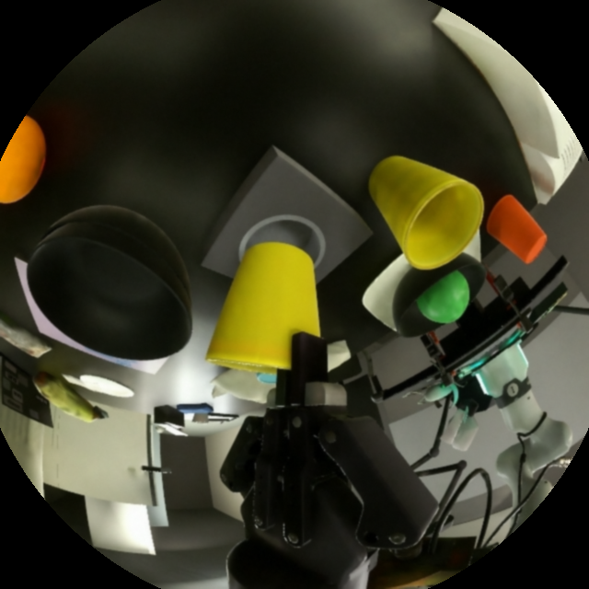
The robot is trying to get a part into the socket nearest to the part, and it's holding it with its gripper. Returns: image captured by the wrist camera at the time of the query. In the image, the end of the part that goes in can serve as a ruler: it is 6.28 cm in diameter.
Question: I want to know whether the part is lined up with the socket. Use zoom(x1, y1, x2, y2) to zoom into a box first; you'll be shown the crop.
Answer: zoom(160, 170, 410, 420)
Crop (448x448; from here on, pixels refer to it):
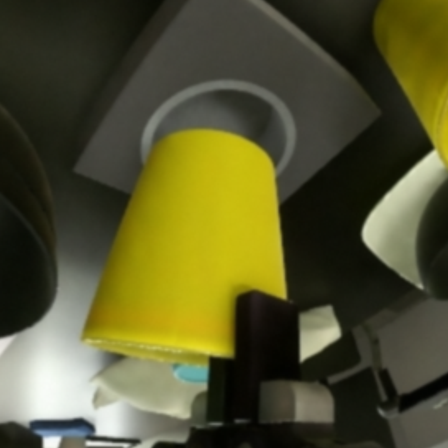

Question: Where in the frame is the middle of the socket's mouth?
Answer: (219, 149)

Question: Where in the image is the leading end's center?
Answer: (211, 164)

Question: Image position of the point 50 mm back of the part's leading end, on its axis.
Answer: (195, 275)

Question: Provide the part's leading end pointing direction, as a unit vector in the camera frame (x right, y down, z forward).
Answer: [0.09, -0.91, 0.40]

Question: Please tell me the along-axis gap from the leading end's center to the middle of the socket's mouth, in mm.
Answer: 11 mm

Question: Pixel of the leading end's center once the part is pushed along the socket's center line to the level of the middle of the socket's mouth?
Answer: (208, 149)

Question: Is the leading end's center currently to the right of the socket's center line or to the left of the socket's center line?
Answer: left

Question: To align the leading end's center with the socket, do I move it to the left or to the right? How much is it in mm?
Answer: right, 5 mm

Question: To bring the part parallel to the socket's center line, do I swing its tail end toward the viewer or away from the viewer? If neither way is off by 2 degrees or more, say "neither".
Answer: toward

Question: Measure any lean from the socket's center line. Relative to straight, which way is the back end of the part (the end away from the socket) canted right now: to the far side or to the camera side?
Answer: Far side

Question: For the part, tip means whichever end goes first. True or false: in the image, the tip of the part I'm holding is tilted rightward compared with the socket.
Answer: True

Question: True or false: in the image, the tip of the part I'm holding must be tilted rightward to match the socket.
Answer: False

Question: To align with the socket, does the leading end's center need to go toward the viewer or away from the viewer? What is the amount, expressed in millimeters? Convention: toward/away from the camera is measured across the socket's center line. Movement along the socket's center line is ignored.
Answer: away, 1 mm
